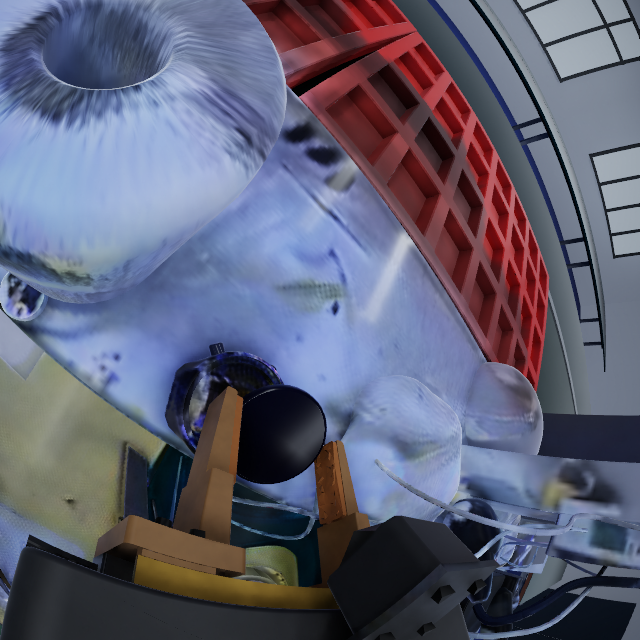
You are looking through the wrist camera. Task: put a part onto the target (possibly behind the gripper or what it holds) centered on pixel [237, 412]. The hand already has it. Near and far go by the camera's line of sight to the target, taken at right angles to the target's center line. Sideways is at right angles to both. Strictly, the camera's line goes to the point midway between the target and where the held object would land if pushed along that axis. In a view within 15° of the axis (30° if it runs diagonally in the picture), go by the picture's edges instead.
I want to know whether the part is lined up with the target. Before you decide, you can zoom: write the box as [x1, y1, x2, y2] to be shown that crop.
[160, 350, 380, 570]
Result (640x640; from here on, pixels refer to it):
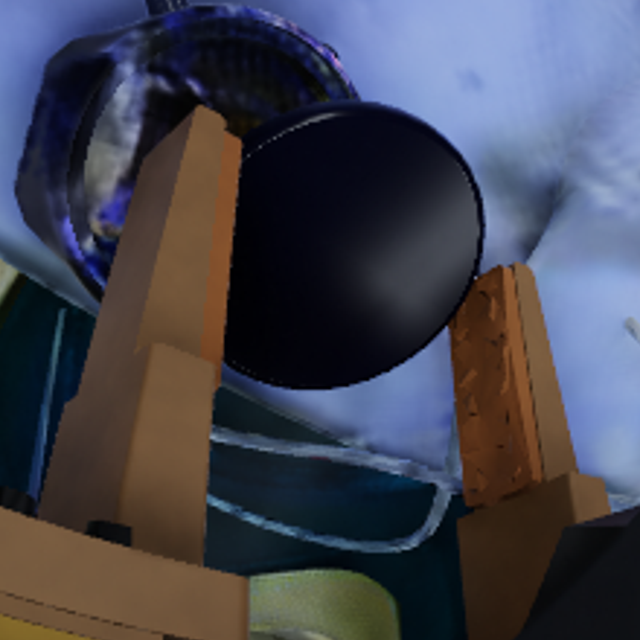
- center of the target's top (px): (224,181)
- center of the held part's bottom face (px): (333,251)
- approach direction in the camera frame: [-0.62, 0.07, 0.78]
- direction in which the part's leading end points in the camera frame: [-0.44, -0.14, 0.89]
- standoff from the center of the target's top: 7.8 mm
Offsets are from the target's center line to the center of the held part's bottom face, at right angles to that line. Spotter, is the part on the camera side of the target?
No
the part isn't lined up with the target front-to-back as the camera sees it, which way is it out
back, away from the camera
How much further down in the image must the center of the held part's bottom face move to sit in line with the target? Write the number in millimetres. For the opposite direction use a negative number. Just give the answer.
-2.8
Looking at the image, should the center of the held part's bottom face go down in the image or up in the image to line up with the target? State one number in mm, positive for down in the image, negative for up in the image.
-2.8
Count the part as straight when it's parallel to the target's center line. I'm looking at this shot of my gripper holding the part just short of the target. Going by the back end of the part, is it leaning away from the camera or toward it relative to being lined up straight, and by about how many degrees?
Toward the camera, 4°
